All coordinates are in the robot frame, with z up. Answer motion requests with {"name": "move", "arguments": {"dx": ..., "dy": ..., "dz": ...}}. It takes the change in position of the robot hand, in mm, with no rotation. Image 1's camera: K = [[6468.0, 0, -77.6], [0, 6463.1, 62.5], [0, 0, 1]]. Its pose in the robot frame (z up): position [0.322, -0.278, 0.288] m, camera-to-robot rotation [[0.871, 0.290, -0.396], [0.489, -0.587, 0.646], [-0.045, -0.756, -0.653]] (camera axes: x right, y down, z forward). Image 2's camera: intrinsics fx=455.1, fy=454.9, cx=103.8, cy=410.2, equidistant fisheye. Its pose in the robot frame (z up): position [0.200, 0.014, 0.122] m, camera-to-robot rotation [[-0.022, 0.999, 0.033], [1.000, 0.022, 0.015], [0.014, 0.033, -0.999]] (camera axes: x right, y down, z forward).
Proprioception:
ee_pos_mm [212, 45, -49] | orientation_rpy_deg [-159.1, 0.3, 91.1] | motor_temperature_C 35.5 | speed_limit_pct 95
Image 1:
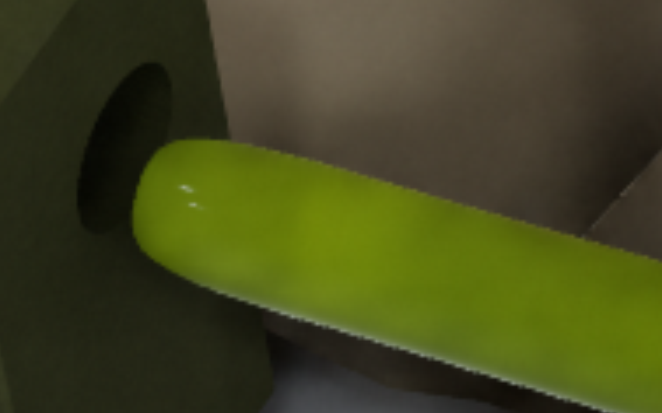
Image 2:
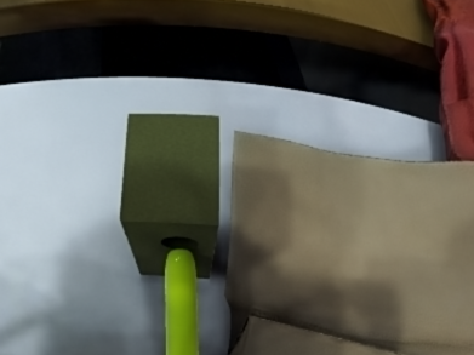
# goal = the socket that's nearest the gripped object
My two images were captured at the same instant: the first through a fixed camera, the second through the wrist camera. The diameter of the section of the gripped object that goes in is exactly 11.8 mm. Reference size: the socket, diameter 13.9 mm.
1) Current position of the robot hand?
[212, 45, -49]

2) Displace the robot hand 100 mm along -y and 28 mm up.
{"name": "move", "arguments": {"dx": 0, "dy": -100, "dz": 28}}
